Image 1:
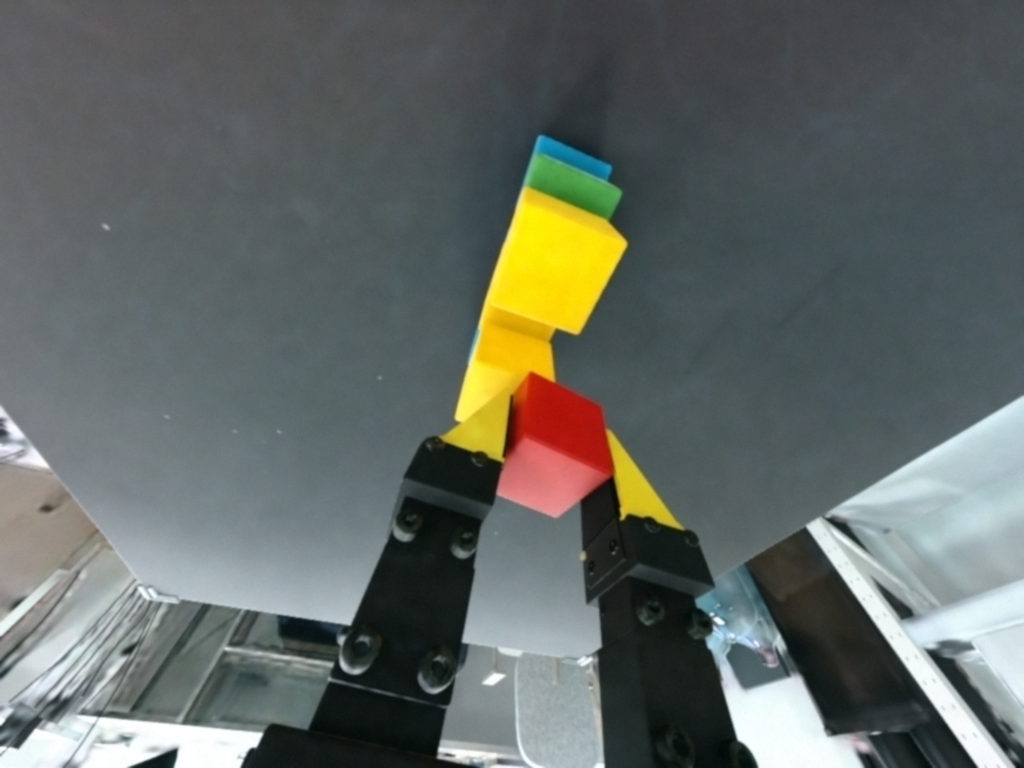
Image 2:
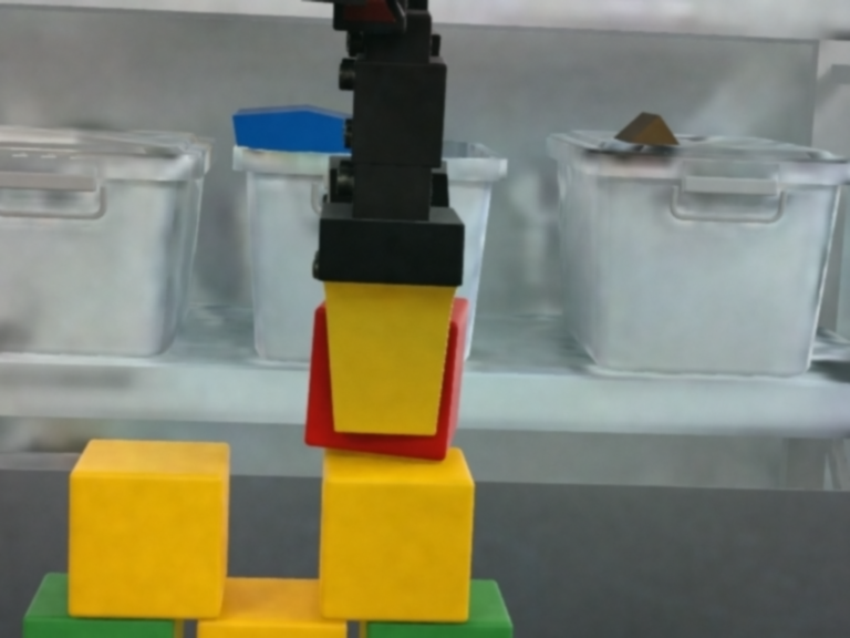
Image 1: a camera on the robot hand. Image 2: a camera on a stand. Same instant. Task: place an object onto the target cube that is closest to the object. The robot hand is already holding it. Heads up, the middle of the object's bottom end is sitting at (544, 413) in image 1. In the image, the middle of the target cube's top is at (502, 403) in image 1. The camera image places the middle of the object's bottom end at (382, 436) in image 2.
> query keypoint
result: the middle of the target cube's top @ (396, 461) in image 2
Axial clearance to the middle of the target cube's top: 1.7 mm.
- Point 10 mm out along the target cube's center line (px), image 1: (501, 422)
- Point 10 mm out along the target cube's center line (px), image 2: (398, 414)
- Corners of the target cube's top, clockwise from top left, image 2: (323, 443), (462, 446), (475, 481), (324, 477)
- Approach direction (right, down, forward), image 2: [-0.04, 0.99, 0.15]
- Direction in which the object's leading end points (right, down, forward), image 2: [-0.09, 0.98, 0.20]
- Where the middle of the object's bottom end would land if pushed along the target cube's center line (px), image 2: (382, 444)
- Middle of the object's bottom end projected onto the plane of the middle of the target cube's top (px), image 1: (544, 410)
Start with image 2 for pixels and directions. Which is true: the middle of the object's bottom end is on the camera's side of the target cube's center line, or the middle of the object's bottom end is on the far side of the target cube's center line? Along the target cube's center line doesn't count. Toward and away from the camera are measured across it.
Far side
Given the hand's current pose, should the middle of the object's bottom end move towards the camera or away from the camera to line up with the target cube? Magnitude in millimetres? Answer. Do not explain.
Towards, 15.5 mm
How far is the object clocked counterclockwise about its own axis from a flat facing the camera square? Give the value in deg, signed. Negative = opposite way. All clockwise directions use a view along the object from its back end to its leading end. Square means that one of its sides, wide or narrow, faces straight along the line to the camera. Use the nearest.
-6.0
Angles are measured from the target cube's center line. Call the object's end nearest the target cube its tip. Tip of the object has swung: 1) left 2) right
1
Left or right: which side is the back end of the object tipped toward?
Right
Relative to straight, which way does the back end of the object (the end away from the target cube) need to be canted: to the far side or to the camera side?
Far side
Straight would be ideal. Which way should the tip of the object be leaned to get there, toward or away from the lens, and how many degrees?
Toward the lens, 2.5°
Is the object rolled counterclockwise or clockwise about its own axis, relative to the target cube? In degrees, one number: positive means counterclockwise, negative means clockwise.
-9.7
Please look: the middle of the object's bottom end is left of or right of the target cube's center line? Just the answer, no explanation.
Left
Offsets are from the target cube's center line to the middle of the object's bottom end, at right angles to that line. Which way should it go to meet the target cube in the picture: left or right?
Right
